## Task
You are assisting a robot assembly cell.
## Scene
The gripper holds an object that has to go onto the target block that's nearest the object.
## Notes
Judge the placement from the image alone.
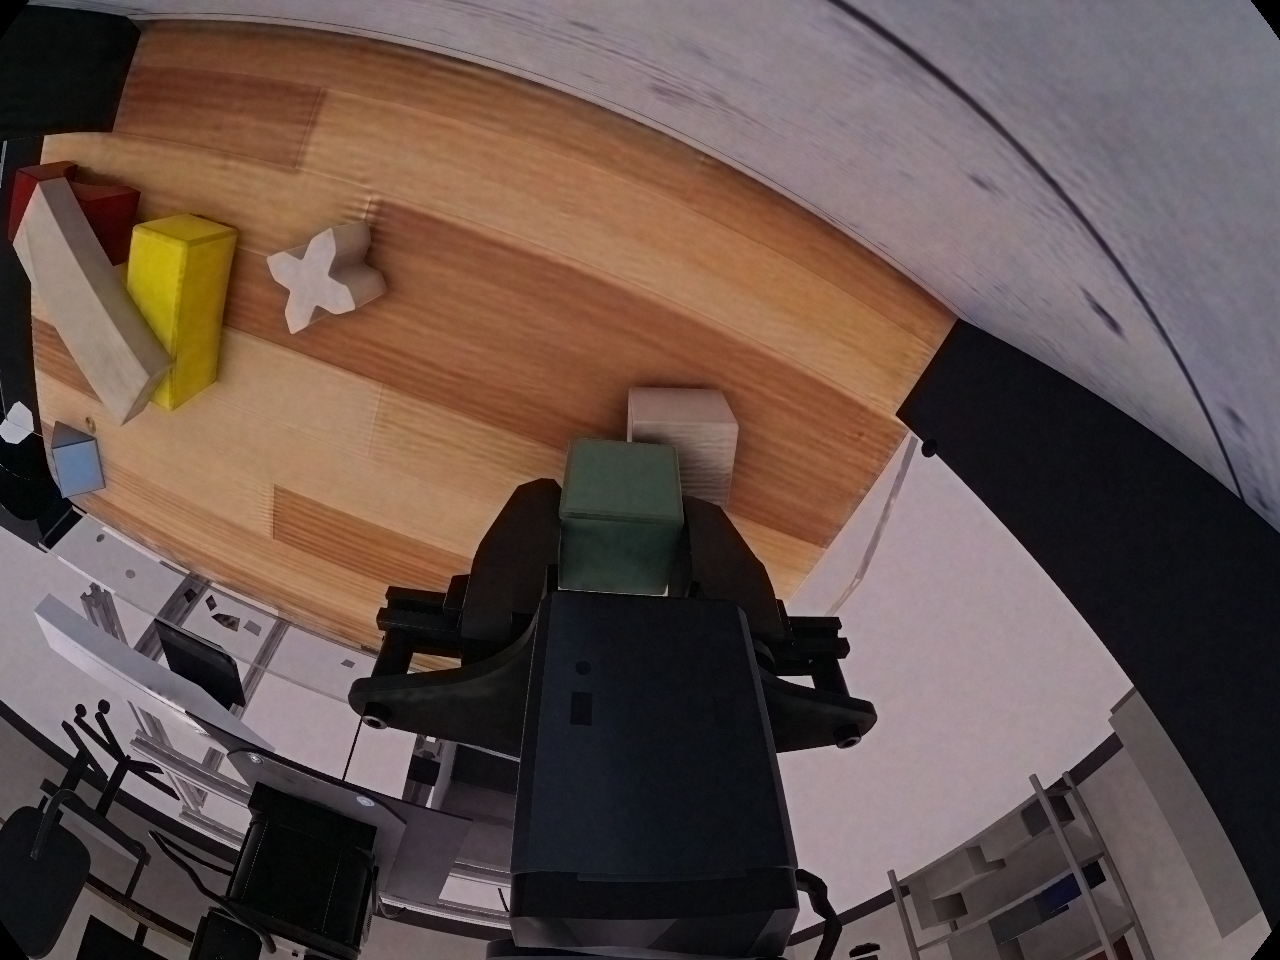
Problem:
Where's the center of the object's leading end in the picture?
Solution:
[618, 480]
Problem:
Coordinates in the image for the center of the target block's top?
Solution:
[682, 470]
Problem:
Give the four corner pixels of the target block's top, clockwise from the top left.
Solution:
[632, 422], [740, 425], [727, 512], [628, 512]
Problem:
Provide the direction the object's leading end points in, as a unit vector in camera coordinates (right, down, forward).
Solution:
[-0.02, -0.67, 0.75]
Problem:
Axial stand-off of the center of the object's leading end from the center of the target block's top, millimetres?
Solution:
3.1 mm
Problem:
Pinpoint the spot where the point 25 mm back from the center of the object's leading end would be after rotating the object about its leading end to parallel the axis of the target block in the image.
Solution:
[620, 533]
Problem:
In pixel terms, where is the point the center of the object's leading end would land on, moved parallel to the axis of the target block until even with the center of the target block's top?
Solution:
[618, 475]
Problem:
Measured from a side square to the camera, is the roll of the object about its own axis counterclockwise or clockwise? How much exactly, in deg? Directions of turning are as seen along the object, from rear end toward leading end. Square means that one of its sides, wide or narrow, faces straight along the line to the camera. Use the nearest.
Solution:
clockwise, 4 deg
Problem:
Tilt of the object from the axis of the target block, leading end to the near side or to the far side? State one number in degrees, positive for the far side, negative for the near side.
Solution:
-11
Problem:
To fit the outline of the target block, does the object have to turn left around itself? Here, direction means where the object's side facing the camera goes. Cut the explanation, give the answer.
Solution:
yes
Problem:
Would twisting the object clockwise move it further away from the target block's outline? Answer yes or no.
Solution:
Yes
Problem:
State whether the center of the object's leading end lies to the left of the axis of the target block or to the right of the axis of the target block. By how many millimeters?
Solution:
left, 18.6 mm
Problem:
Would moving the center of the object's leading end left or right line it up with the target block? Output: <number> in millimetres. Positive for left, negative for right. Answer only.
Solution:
-18.6
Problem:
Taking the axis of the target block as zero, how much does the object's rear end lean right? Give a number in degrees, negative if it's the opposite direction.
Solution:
-3
